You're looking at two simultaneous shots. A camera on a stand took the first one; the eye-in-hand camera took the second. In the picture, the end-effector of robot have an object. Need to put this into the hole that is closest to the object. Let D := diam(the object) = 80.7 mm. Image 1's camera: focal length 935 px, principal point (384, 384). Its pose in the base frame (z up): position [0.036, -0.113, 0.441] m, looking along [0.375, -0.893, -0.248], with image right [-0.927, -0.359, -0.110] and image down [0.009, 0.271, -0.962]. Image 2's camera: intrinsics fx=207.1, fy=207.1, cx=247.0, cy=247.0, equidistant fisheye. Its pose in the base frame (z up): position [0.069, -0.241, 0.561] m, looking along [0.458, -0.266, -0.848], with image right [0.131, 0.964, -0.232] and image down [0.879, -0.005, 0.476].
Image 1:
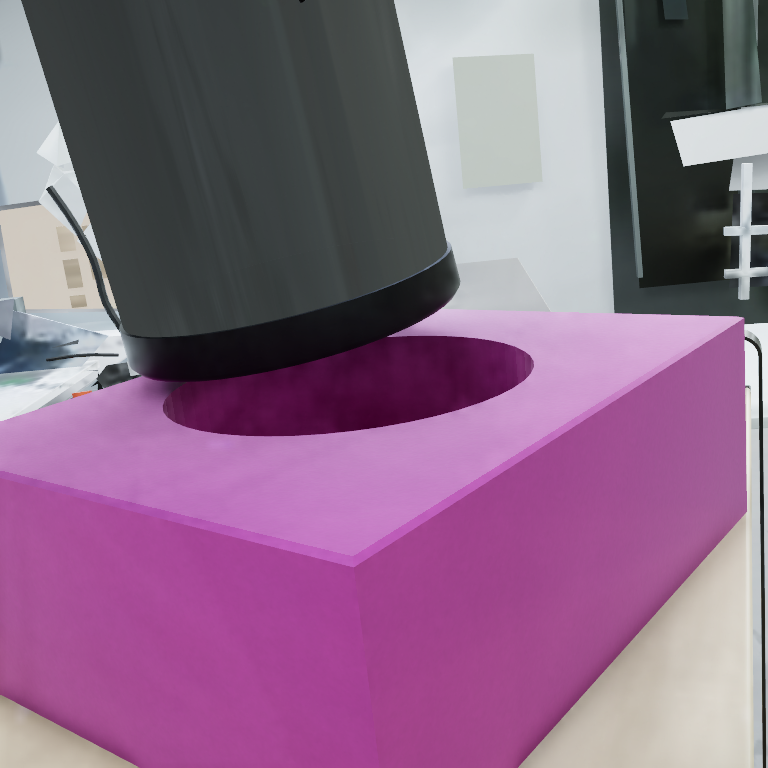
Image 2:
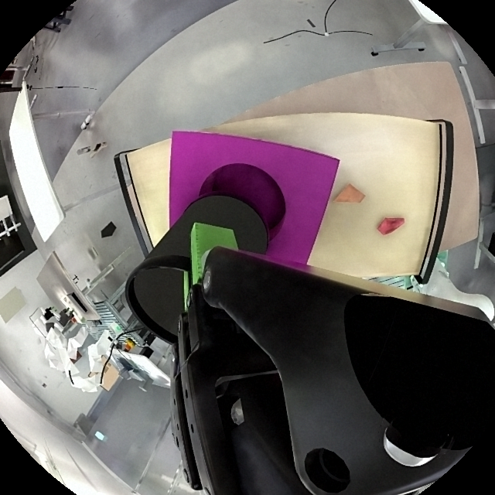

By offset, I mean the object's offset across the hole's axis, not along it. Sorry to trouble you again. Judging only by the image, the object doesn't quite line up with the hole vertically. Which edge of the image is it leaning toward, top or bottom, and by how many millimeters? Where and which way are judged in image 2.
Bottom, 20.3 mm

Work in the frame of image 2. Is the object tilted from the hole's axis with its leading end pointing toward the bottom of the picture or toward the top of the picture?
up
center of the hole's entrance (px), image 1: (348, 377)
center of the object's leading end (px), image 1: (296, 321)
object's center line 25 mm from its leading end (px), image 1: (269, 219)
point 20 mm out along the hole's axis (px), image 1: (337, 288)
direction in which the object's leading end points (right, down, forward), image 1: [0.22, 0.93, 0.30]
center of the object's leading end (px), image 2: (224, 233)
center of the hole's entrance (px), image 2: (239, 208)
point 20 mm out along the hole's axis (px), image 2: (233, 216)
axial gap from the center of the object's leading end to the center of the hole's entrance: 10.2 mm
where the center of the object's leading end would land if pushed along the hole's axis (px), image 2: (227, 228)
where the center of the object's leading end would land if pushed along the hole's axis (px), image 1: (302, 362)

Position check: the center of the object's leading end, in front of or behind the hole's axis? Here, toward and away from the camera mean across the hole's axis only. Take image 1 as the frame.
behind
